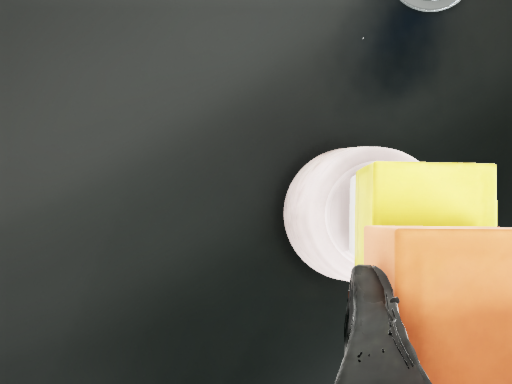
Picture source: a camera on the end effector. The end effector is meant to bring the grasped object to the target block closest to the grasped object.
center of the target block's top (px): (434, 223)
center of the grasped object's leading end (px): (427, 290)
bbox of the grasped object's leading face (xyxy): [362, 225, 494, 356]
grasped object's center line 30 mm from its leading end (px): (472, 311)
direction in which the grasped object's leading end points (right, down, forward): [0.04, 0.05, 1.00]
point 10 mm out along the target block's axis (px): (447, 224)
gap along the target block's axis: 3 mm
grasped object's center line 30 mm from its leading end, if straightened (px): (470, 313)
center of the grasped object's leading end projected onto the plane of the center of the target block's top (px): (424, 288)
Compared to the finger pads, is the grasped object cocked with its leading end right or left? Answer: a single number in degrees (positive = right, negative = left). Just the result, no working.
0.3
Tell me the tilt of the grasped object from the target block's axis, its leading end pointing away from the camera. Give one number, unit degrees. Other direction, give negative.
-0.5
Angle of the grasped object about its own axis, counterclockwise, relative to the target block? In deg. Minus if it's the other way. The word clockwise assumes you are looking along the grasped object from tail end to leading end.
0.8
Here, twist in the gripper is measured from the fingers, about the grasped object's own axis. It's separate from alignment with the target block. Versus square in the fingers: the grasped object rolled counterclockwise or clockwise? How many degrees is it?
counterclockwise, 0.7 deg
